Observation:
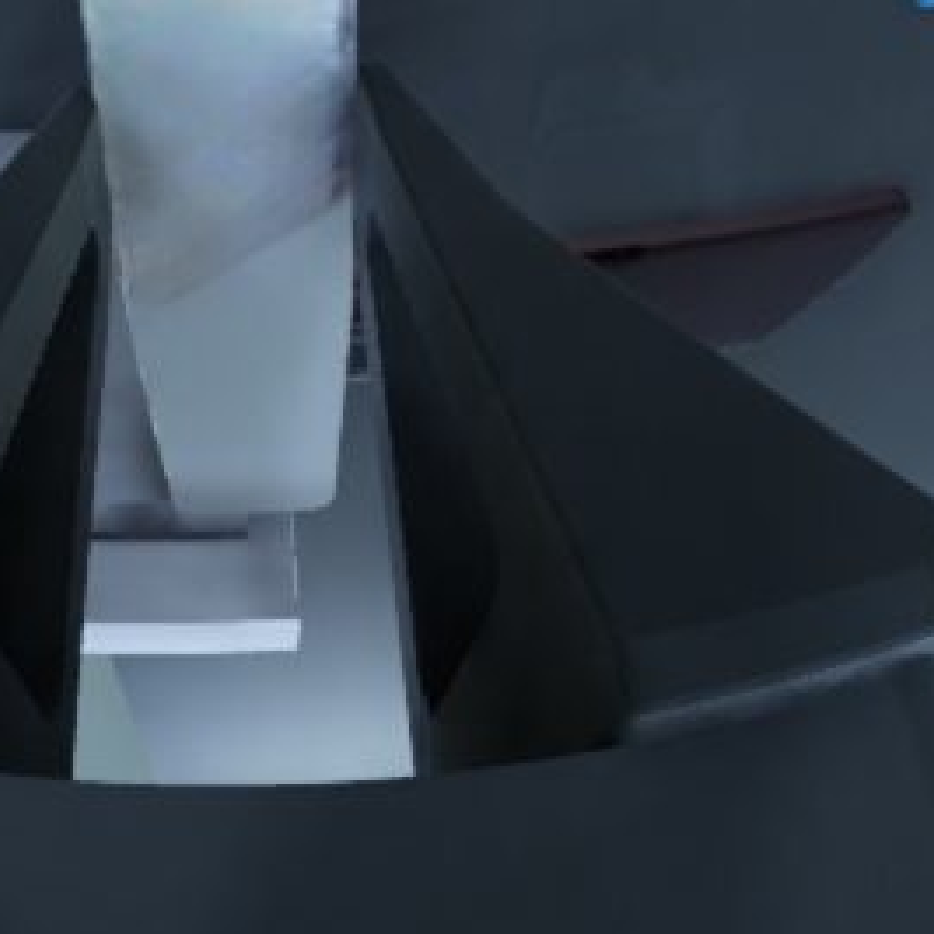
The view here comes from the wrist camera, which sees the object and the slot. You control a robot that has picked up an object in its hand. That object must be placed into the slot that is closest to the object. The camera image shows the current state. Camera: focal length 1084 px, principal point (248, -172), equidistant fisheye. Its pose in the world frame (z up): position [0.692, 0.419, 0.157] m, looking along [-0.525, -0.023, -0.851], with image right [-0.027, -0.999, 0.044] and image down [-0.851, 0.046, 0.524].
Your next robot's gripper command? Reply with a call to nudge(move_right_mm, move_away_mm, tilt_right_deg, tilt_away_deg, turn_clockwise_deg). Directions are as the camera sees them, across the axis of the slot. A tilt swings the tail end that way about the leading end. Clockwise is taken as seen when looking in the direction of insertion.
nudge(-14.8, -0.5, 0, -4, -1)

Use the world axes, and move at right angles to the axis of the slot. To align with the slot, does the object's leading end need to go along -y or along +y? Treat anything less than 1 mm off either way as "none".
+y

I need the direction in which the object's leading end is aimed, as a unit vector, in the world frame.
[-1.00, 0.01, 0.07]

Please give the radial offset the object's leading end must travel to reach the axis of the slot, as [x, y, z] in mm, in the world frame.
[0.2, 14.7, 1.7]

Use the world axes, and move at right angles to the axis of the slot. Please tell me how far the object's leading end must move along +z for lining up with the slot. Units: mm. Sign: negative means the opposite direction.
2
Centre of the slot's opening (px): (158, 521)
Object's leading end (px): (250, 504)
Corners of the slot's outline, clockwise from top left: (70, 501), (247, 499), (248, 539), (68, 540)
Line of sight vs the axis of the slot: 22°
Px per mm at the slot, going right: 6.3
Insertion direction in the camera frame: [0.01, 0.85, 0.52]
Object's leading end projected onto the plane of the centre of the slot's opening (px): (250, 509)
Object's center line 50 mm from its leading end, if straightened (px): (246, 352)
